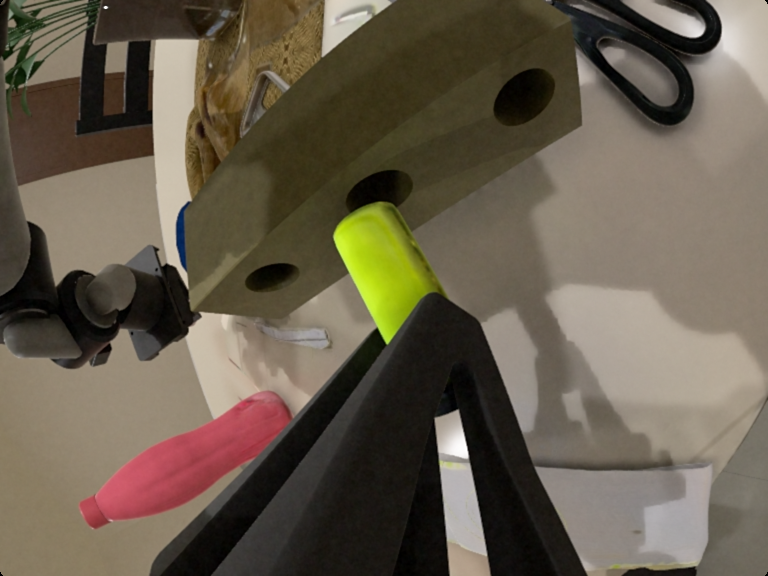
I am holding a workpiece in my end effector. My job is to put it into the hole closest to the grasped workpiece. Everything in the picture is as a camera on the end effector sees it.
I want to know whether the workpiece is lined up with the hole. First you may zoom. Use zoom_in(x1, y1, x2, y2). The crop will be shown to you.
zoom_in(150, 90, 530, 470)
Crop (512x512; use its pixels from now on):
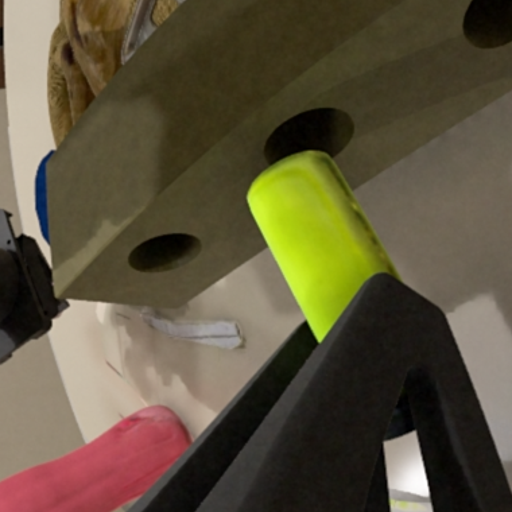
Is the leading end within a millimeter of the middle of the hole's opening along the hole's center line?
no
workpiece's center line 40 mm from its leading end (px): (395, 375)
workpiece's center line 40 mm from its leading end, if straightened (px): (371, 387)
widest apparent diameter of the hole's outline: 96 px
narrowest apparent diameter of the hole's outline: 55 px
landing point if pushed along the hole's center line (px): (276, 149)
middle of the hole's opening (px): (309, 141)
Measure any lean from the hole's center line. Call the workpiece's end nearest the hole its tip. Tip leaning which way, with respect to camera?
Toward the camera.
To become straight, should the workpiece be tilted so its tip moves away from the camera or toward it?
It should be tilted so its tip moves away from the camera.
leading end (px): (287, 176)
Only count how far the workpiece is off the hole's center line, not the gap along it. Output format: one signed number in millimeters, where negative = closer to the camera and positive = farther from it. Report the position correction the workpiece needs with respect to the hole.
2.0
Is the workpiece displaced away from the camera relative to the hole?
No
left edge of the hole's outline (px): (265, 160)
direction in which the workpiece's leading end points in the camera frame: [-0.46, -0.87, 0.19]
